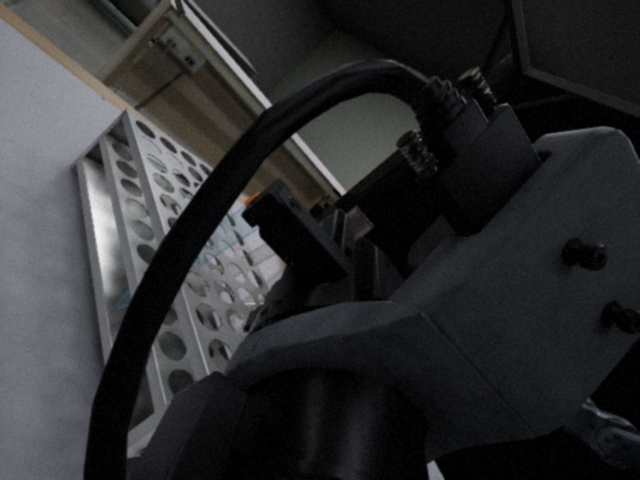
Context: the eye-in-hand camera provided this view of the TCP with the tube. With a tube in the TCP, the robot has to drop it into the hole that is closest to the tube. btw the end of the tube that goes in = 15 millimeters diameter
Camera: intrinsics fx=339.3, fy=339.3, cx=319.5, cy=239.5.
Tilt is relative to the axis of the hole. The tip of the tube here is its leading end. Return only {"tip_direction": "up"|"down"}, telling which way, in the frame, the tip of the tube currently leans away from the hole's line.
{"tip_direction": "down"}

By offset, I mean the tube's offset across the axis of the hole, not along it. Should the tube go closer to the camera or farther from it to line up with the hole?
Farther
